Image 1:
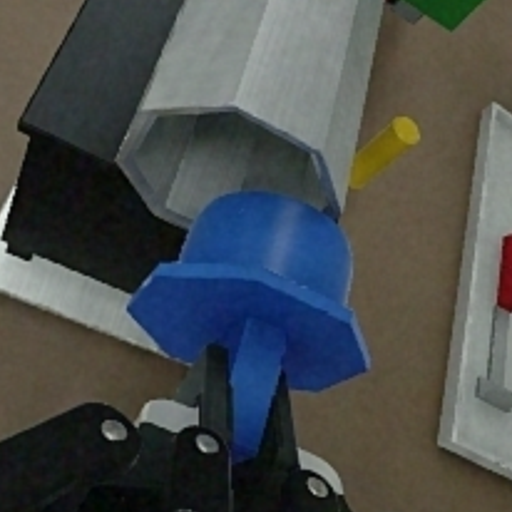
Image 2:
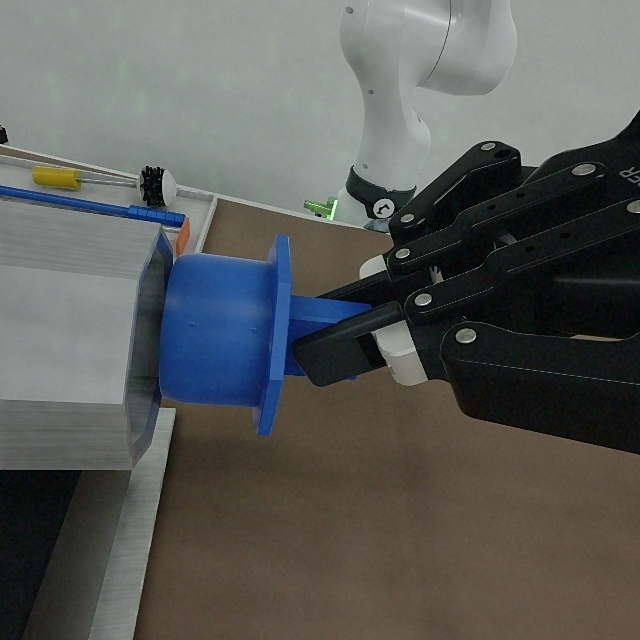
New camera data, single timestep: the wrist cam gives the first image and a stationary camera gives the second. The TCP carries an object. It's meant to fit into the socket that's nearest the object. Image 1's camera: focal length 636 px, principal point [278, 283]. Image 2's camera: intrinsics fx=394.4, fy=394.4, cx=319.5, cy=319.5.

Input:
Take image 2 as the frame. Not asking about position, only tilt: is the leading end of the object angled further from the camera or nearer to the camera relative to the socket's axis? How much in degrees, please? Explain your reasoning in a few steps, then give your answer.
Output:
If it were straight, the object would be seen about 83° from end-on
It's seen about 82° from end-on
Its tail end leans 83 - 82 = 1° nearer to the camera, so its leading end points further from the camera
Answer: further, 1°

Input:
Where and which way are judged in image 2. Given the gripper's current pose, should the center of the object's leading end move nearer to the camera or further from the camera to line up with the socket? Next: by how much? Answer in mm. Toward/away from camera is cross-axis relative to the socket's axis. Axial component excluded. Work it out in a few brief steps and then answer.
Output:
Image 2: leading end at [173, 325], socket at [155, 343]
Image 1: leading end at [273, 241], socket at [228, 187]
Let g be the gap along the axis, d the offset away from image 2's camera, and s the offset downward in image 2
s ≈ -5.6 mm
In image 2 it looks 4.7 mm out along the axis: 0.99 g + 0.15 d = 4.7
In image 1 it looks 17.3 mm across the axis (right is positive): 0.54 d - 0.84 s = 17.3
Solving: g = 1.2 mm, d = 23.3 mm
Answer: nearer, 23.3 mm

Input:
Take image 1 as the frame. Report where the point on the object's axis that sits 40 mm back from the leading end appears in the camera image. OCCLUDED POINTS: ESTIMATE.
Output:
[240, 364]

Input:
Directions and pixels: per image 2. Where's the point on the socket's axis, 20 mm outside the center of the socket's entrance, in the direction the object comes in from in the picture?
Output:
[232, 349]

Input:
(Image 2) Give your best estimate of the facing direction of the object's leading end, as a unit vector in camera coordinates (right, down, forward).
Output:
[-0.97, -0.10, -0.21]

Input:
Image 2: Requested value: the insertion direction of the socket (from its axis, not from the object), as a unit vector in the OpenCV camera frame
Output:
[-0.97, -0.09, -0.23]

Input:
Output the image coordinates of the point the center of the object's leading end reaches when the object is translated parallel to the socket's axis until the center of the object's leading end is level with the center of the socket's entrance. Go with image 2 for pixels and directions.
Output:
[169, 325]

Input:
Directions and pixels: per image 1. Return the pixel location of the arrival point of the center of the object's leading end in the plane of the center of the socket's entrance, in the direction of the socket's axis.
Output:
[274, 238]
